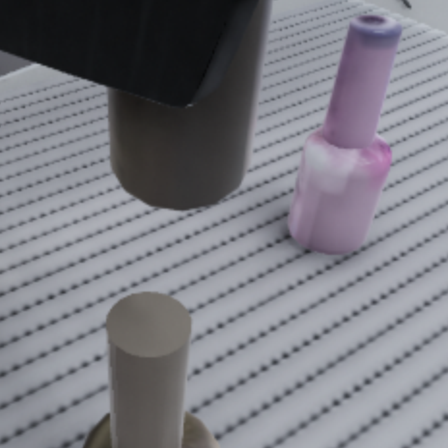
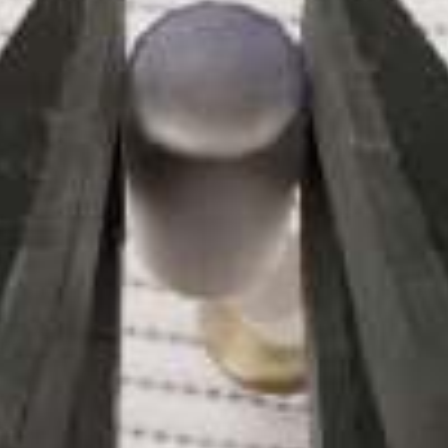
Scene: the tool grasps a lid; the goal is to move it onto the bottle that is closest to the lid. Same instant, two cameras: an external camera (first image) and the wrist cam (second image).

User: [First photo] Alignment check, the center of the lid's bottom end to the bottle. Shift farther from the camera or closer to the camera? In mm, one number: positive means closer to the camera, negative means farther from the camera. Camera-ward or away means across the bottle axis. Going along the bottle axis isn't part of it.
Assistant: 1.9
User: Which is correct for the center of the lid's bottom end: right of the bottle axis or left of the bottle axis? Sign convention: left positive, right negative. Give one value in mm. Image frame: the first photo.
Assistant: -3.0
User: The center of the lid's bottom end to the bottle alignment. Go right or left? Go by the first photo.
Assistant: left
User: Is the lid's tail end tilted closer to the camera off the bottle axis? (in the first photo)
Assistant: yes
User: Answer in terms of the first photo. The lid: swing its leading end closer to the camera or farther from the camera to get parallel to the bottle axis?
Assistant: closer
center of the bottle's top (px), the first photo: (149, 322)
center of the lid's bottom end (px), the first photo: (179, 162)
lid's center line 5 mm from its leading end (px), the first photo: (181, 128)
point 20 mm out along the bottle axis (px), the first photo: (151, 207)
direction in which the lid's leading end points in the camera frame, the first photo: [0.04, 0.62, 0.79]
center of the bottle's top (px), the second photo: (267, 274)
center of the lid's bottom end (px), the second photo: (210, 232)
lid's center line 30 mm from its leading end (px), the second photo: (214, 118)
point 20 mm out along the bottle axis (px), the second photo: (249, 246)
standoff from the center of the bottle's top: 25.1 mm
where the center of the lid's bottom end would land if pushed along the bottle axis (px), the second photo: (238, 269)
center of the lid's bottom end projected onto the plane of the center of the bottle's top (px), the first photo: (170, 313)
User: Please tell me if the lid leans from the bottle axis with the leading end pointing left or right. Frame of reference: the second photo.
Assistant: left
